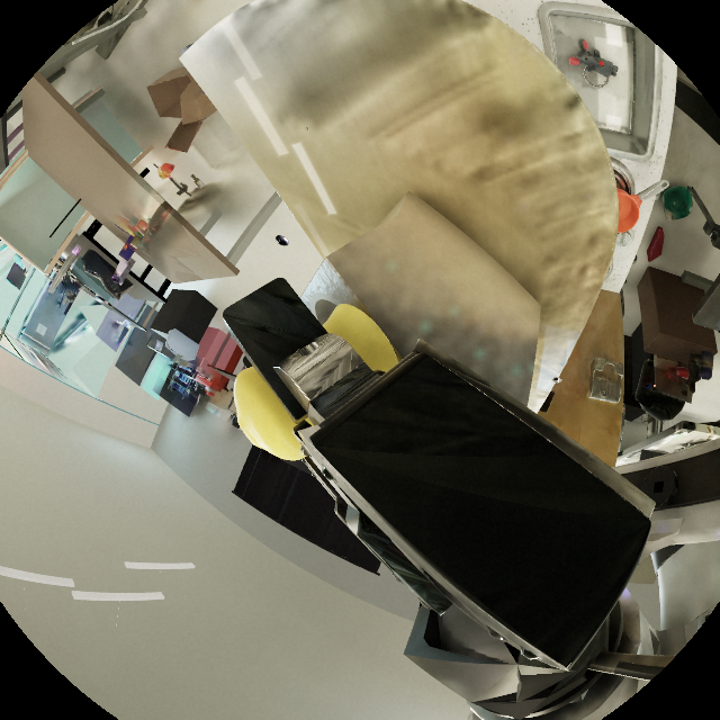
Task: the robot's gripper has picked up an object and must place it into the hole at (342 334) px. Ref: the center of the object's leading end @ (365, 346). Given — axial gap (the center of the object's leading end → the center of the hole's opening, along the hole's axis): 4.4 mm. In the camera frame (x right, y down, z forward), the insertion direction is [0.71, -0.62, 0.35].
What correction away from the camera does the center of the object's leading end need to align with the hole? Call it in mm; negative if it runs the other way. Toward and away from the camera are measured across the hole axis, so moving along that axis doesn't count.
21
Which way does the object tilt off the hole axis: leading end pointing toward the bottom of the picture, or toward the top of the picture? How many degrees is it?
down, 4°
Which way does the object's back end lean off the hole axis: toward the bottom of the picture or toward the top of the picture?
up
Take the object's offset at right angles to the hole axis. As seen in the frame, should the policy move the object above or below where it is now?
Above
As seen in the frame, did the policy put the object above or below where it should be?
Below
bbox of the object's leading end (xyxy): [334, 302, 401, 386]
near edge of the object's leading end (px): (385, 333)
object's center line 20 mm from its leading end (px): (319, 379)
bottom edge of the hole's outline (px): (369, 367)
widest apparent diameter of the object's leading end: 98 px
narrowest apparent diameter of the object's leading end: 41 px
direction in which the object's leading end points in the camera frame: [0.75, -0.55, 0.37]
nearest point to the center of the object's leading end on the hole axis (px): (334, 341)
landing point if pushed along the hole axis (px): (374, 338)
